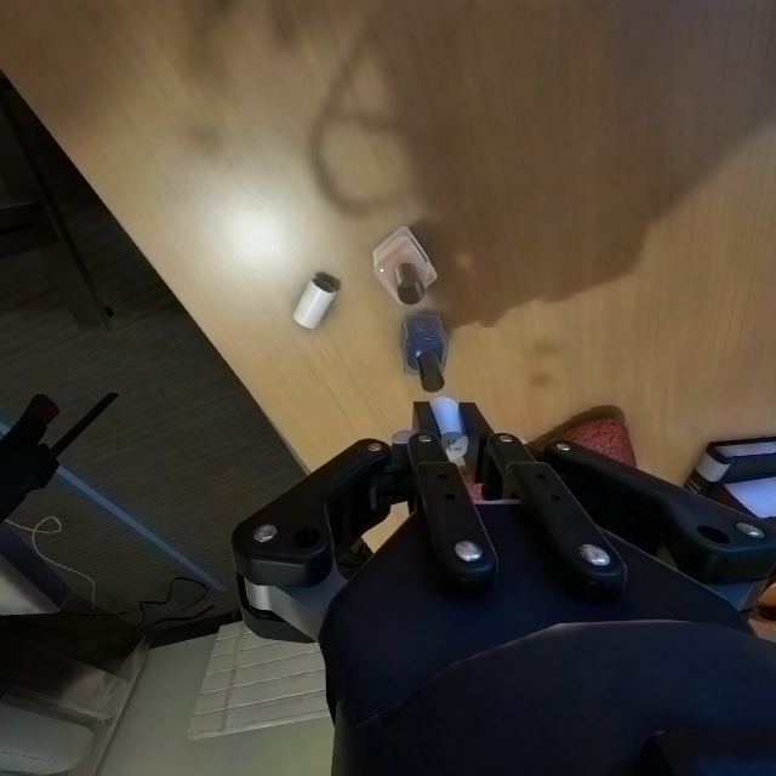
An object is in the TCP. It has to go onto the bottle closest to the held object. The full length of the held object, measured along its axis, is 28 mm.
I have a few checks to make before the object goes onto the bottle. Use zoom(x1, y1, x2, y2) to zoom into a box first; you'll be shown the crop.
zoom(380, 350, 520, 490)
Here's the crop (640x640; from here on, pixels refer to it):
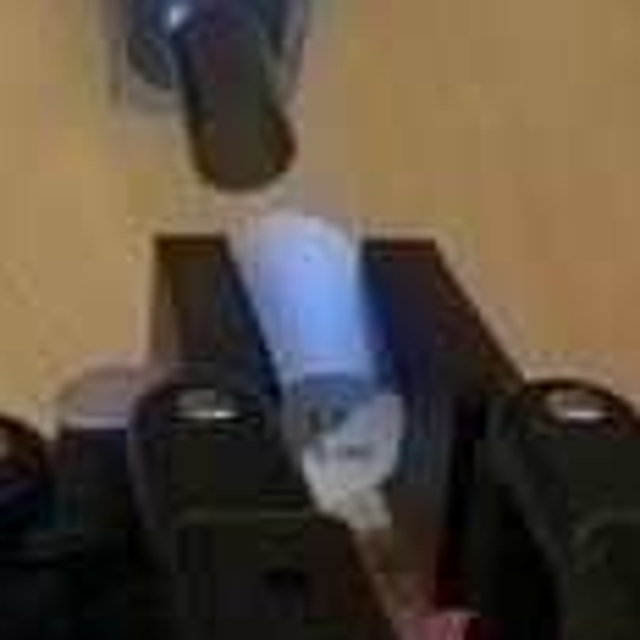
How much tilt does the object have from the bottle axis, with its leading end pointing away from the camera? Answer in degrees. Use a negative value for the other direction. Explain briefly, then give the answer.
If it were straight, the object would be seen about 40° from end-on
It's seen about 35° from end-on
Its tail end leans 40 - 35 = 5° towards the camera, so its leading end points away from the camera
Answer: 5
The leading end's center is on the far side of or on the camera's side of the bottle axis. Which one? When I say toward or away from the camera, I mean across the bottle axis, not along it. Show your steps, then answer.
Leading end at (282, 279), bottle at (243, 149)
Gap along the axis ≈ 23.4 mm
Pushed straight on, it lands at (249, 160)
Its miss has a component of 11.6 px away from the camera
Scale that way ≈ 6.72 px/mm
Offset = 11.6 / 6.72 = 1.7 mm
Answer: Far side
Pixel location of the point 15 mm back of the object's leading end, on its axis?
(303, 361)
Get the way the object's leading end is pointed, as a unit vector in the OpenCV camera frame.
[-0.01, -0.50, 0.87]
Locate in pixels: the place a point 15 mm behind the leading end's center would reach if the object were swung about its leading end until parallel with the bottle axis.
(307, 370)
